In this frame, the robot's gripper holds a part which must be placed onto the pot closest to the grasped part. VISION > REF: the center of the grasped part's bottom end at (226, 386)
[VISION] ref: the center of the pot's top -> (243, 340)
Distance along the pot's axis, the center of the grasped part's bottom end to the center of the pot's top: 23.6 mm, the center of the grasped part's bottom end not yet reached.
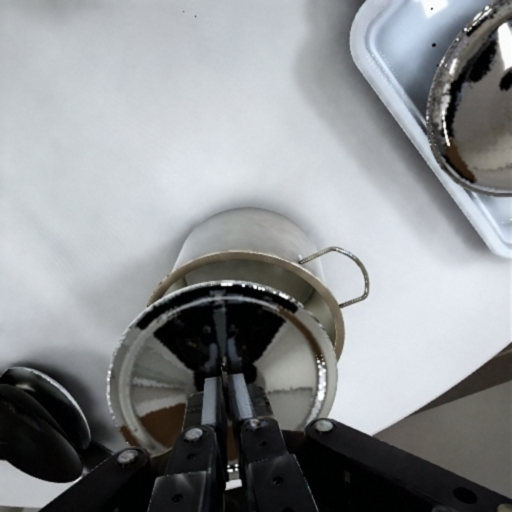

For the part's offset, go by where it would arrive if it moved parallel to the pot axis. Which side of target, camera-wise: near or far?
Far.

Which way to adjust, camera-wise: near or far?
Near.

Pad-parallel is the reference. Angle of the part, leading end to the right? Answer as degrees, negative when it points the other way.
0

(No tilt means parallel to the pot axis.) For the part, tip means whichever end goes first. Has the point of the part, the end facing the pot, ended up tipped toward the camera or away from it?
Away from it

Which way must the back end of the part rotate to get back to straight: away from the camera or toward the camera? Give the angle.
Away from the camera, 13°
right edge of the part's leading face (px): (334, 389)
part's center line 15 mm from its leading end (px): (227, 409)
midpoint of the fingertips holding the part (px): (227, 397)
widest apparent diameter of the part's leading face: 229 px
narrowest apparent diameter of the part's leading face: 195 px
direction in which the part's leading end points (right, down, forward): [-0.12, -0.28, 0.95]
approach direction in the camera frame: [0.03, -0.47, 0.88]
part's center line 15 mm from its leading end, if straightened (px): (222, 415)
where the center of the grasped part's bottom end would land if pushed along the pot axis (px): (230, 349)
